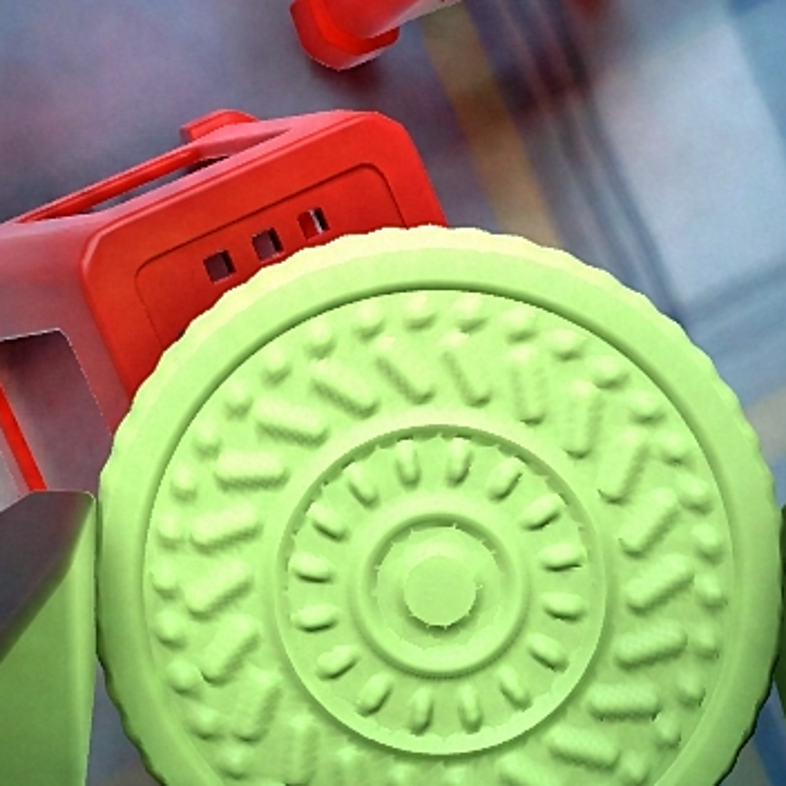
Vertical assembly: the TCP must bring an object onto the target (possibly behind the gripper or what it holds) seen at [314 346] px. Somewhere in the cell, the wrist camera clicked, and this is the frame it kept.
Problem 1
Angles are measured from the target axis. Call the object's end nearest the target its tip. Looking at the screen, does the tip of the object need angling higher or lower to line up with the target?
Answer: Lower

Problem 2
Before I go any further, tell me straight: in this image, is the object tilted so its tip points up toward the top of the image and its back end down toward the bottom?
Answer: Yes

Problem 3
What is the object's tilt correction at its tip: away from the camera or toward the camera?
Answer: The tip needs 21° toward the camera.

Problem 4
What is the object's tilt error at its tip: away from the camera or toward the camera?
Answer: The tip is off by 21° away from the camera.

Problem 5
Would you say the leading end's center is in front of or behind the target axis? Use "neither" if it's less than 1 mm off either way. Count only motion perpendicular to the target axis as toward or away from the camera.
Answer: Behind

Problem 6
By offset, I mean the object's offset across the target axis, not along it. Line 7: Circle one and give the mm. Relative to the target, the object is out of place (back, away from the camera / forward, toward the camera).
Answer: Back, away from the camera, 4.0 mm
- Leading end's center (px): (428, 562)
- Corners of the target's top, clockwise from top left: (56, 240), (398, 90), (546, 441), (224, 616)
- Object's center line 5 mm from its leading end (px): (435, 581)
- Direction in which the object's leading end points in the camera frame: [0.00, -0.10, 0.99]
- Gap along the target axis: 11.1 mm
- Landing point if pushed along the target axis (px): (360, 551)
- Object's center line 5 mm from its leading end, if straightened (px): (463, 568)
